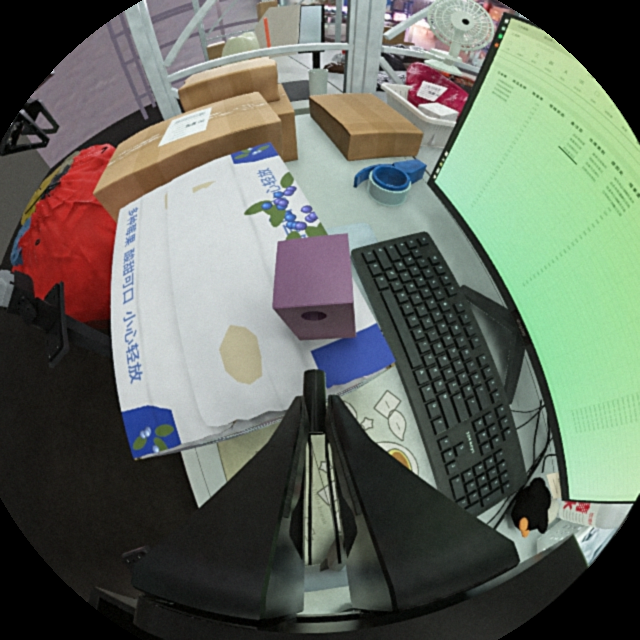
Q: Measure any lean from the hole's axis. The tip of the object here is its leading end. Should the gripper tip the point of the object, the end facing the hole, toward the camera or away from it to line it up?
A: Toward the camera
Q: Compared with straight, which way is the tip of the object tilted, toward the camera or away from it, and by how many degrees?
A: Away from the camera, 12°
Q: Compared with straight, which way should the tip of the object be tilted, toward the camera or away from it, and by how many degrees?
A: Toward the camera, 12°
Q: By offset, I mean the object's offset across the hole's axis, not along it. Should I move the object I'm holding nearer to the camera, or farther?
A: I should move it nearer.
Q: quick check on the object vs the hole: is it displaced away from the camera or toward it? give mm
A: away from the camera, 4.2 mm
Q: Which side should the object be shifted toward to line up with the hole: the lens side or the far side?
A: the lens side
